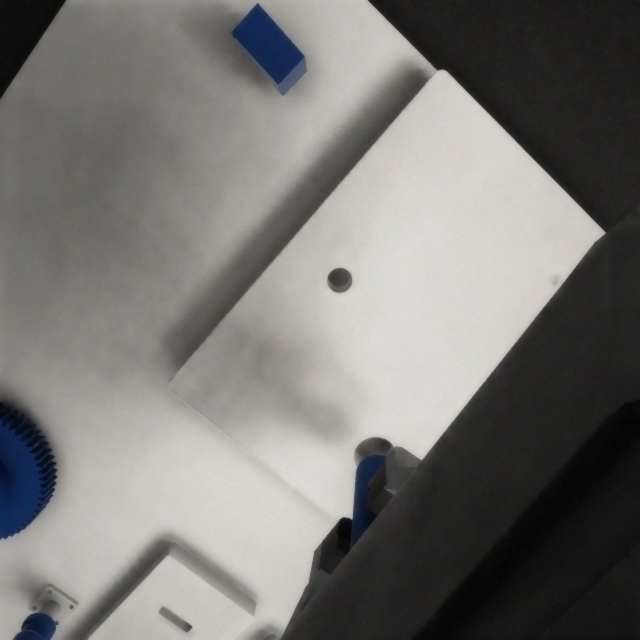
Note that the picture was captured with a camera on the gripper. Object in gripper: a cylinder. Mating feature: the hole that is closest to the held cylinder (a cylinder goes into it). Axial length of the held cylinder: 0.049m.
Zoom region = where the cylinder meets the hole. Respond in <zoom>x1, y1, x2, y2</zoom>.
<zoom>320, 380, 450, 510</zoom>
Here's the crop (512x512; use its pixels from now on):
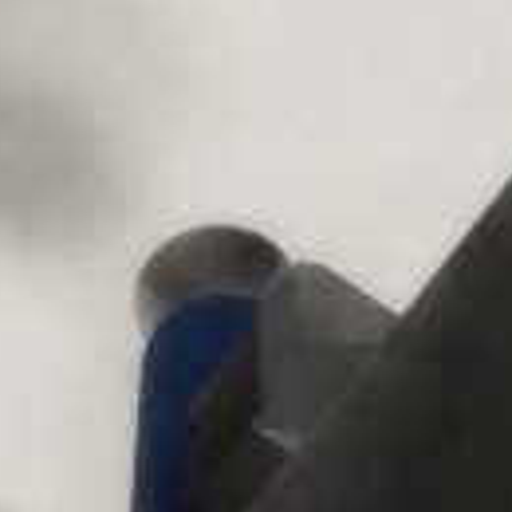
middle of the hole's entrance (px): [216, 302]
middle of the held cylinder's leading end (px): [227, 373]
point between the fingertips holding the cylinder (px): [224, 504]
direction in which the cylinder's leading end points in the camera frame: [0.11, -0.18, 0.98]
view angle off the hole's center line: 29.7°
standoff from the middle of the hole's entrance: 18.9 mm
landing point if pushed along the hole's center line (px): [209, 271]
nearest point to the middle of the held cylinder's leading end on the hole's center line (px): [235, 407]

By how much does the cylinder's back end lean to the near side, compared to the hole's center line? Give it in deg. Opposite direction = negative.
+4.1

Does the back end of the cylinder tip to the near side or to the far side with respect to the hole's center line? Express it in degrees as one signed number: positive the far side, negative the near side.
-4.1

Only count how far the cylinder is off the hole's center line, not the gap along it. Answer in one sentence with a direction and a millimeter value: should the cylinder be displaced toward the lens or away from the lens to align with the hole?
It should be displaced 3.5 mm away from the lens.

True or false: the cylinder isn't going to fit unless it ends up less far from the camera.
False
